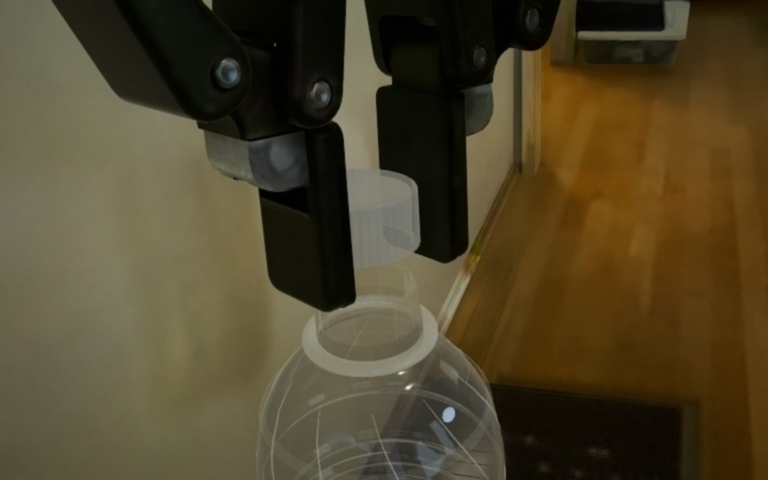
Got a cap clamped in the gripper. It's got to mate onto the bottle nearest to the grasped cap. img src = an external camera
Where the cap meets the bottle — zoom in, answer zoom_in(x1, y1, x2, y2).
zoom_in(260, 150, 450, 340)
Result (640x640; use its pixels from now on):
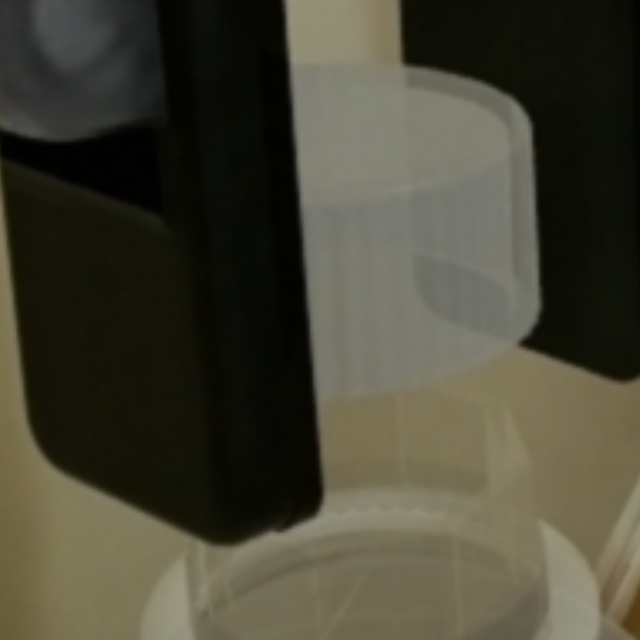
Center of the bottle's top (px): (356, 455)

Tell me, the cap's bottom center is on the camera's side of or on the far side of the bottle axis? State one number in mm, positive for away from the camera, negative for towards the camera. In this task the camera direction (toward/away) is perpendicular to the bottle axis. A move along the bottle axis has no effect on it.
+1

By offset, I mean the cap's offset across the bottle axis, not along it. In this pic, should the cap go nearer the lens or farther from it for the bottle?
Nearer

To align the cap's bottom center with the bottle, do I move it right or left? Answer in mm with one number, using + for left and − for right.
-2

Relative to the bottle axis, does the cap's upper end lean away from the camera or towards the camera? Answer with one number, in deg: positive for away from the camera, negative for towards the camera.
+7

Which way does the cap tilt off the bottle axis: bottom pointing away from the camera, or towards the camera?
Towards
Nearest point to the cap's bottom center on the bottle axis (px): (345, 324)

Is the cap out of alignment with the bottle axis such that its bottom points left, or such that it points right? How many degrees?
2° left

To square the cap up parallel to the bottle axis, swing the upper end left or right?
Left

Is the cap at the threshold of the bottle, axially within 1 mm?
No
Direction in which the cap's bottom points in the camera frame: [0.04, 0.93, 0.36]
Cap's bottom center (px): (319, 315)
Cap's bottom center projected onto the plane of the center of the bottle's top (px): (331, 446)
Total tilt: 7°
